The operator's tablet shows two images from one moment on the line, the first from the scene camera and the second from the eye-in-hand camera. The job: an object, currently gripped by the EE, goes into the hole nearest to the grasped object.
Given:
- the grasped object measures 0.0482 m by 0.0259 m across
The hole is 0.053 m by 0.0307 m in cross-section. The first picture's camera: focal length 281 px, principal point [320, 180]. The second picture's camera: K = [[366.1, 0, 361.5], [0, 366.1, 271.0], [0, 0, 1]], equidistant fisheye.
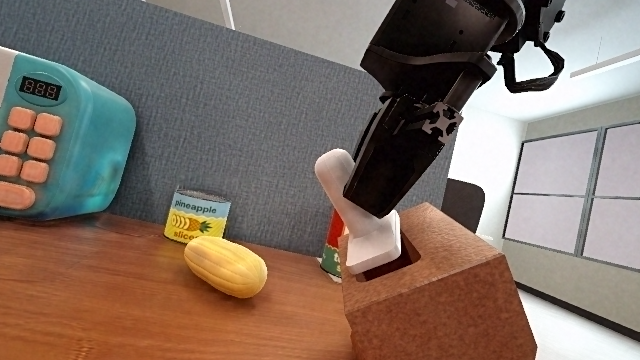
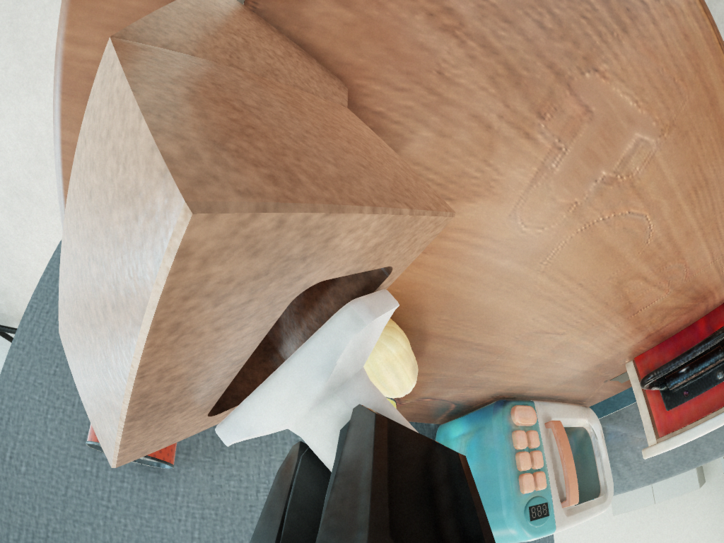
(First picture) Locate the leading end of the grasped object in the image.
[377, 242]
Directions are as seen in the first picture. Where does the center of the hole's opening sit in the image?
[379, 247]
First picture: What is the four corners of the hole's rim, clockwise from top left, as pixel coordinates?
[348, 240], [394, 221], [424, 259], [357, 285]
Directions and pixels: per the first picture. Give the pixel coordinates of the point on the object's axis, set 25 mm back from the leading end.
[354, 202]
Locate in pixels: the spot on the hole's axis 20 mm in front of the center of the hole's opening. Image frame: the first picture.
[364, 213]
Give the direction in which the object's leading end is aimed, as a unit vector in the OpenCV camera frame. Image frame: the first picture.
[0.50, 0.86, 0.11]
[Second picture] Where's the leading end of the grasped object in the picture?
[296, 362]
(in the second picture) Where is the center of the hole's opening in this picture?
[292, 350]
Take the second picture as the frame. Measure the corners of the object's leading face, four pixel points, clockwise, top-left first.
[207, 433], [349, 297], [389, 285], [266, 398]
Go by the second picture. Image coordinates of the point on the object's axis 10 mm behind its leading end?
[325, 397]
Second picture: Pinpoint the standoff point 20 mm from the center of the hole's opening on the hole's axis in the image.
[345, 423]
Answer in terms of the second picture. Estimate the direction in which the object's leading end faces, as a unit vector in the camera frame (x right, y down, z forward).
[-0.65, -0.74, 0.19]
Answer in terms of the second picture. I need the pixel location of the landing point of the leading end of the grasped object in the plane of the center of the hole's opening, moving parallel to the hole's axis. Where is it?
[289, 352]
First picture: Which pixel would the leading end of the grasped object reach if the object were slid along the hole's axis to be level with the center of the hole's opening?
[379, 247]
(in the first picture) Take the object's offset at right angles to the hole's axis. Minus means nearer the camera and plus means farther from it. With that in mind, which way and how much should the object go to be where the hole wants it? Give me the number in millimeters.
-0.6 mm
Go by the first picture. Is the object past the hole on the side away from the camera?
Yes
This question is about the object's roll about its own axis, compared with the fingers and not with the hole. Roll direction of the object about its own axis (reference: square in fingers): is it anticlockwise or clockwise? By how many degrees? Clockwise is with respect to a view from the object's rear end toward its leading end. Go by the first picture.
16° clockwise
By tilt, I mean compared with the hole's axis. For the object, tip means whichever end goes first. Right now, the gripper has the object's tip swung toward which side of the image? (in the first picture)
Right
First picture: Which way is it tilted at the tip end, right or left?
right
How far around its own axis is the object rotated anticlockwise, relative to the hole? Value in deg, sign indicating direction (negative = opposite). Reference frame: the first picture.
-14
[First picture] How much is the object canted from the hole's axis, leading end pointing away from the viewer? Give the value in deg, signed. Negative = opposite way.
-1
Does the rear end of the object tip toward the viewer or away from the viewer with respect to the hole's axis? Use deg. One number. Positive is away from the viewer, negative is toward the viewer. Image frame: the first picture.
1
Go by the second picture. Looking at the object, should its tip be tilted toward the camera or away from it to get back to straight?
away
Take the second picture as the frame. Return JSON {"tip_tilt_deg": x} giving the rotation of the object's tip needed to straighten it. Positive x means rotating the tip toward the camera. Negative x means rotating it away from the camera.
{"tip_tilt_deg": -5}
